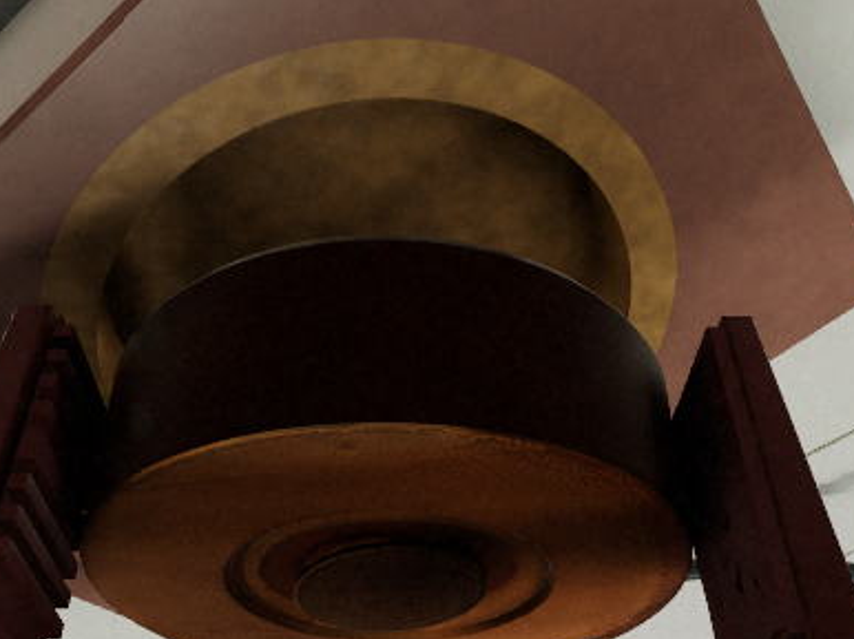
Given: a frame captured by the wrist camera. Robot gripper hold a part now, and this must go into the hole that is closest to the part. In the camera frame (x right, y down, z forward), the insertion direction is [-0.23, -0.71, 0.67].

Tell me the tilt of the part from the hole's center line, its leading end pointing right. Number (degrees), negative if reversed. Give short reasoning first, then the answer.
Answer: Leading end at (395, 411)
30 mm back along its center line: (392, 597)
If it were straight, that would be at (437, 571)
The difference has a component of 51.3 px left
At about 7.6 px/mm, that's 51.3 / 7.6 = 6.8 mm
Its back end leans asin(6.8 / 30) = 13° that way, so its leading end points right
So: 13
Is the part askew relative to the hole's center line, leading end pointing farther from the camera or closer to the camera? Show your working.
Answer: If it were straight, the part would be seen about 45° from end-on
It's seen about 56° from end-on
Its back end leans 56 - 45 = 11° farther from the camera, so its leading end points closer to the camera
So: Closer
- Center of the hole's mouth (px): (379, 349)
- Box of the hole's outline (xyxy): [97, 98, 631, 519]
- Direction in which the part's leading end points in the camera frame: [-0.02, -0.85, 0.53]
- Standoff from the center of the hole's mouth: 14.9 mm
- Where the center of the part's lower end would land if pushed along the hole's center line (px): (379, 348)
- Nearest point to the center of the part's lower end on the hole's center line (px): (395, 413)
